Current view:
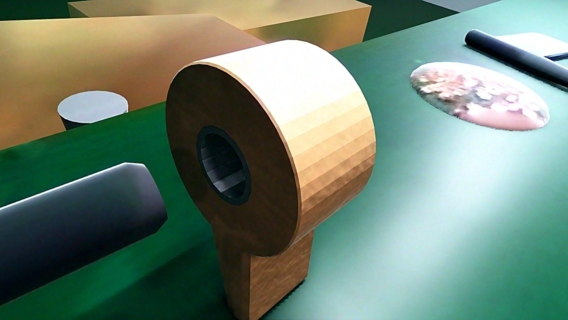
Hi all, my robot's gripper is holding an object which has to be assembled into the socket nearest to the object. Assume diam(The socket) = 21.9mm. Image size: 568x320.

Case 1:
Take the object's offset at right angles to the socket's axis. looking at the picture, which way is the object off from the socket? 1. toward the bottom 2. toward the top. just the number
2
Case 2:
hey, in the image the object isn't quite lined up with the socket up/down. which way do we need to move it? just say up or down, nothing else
down
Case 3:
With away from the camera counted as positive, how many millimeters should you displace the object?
-3.1 mm
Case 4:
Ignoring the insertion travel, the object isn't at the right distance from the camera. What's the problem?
It's too far from the camera.
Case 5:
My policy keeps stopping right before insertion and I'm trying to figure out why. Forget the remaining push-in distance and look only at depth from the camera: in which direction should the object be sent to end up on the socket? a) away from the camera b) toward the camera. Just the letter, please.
b
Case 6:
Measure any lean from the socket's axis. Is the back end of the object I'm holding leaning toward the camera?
No.
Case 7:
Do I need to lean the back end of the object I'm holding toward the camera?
Yes.
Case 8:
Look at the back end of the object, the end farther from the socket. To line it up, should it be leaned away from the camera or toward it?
Toward it
